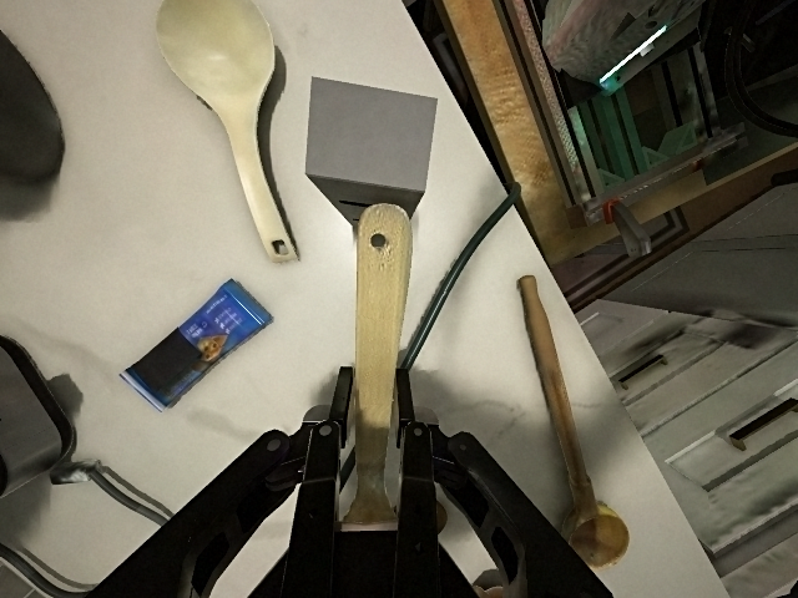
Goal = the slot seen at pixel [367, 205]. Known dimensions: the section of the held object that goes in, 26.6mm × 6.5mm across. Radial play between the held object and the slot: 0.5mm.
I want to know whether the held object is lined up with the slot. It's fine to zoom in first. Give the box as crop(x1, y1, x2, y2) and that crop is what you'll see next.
crop(270, 90, 560, 380)
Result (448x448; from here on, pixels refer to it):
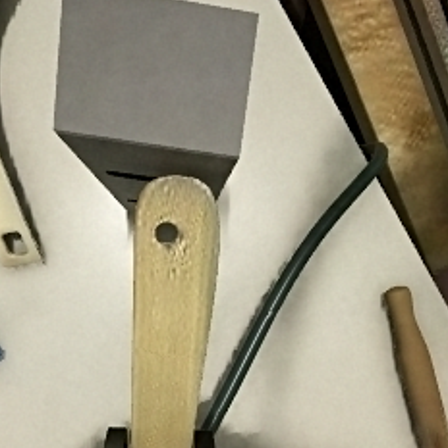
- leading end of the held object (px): (180, 175)
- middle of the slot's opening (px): (149, 179)
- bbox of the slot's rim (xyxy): [109, 171, 187, 185]
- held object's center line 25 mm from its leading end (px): (175, 255)
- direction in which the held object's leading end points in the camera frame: [0.07, -0.96, -0.28]
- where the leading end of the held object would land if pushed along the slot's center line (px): (180, 170)
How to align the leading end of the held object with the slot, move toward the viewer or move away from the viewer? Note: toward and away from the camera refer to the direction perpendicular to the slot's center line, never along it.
away
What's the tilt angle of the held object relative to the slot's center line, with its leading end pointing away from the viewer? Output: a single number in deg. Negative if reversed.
-8
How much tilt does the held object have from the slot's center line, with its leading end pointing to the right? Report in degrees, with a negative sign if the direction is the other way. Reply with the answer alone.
-4
